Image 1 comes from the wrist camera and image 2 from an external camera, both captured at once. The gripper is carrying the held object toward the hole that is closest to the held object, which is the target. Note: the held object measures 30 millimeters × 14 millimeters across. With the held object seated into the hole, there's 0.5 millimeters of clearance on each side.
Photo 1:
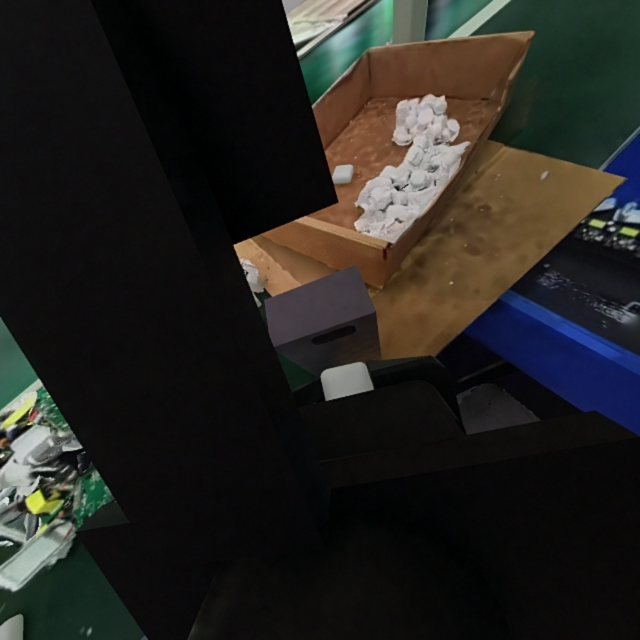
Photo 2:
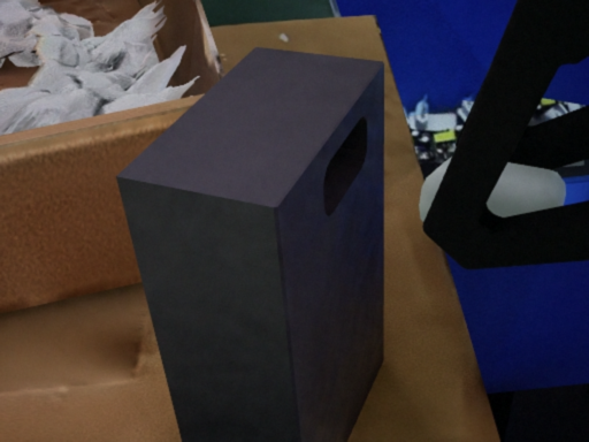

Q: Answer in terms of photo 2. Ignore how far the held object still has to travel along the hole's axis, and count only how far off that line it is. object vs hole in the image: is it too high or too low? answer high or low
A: low
